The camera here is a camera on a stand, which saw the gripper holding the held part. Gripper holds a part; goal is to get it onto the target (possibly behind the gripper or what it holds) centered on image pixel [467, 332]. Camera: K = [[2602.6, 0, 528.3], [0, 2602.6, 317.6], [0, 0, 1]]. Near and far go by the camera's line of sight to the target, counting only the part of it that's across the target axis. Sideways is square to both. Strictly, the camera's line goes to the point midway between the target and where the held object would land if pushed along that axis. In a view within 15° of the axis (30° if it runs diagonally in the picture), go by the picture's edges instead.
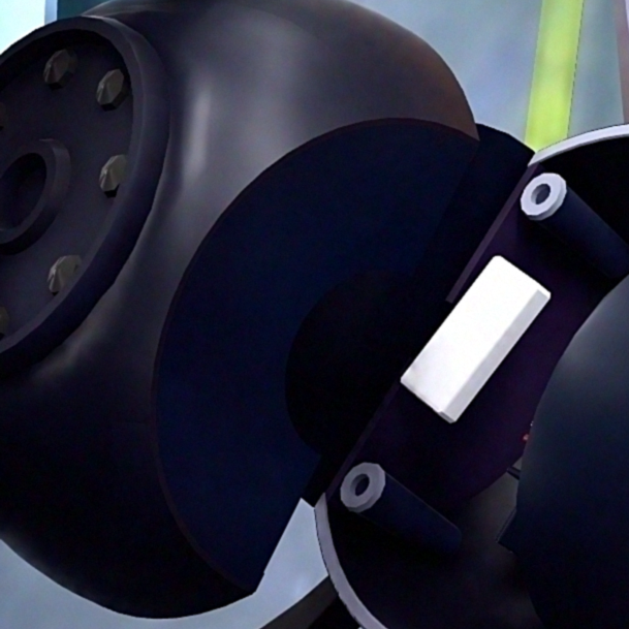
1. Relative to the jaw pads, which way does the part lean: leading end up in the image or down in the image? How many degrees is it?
up, 1°

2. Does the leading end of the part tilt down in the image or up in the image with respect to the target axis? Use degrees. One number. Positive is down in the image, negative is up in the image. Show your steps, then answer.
Leading end at (236, 306)
30 mm back along its center line: (97, 233)
If it were straight, that would be at (107, 215)
The difference has a component of 20.5 px down in the image
At about 6.59 px/mm, that's 20.5 / 6.59 = 3.1 mm
Its back end leans asin(3.1 / 30) = 6° that way, so its leading end points up in the image
Final answer: -6
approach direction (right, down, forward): [0.58, 0.46, 0.68]
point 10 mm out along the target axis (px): (432, 306)

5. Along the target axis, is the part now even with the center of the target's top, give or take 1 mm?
no
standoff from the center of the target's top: 43.0 mm
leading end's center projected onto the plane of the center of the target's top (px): (400, 421)
